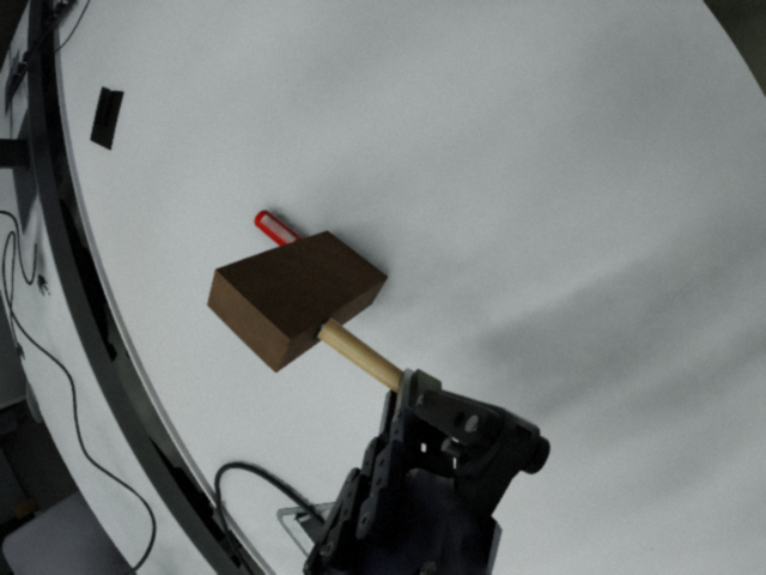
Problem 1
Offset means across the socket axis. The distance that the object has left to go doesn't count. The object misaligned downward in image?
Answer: No

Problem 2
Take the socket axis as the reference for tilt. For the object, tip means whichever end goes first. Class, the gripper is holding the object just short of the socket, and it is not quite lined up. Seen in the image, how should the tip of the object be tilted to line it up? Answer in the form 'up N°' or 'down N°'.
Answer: up 3°

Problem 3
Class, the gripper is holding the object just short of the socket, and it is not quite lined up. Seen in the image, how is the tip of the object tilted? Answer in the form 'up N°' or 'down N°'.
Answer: down 3°

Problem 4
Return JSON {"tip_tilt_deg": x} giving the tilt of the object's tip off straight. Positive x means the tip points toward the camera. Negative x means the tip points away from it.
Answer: {"tip_tilt_deg": 6}
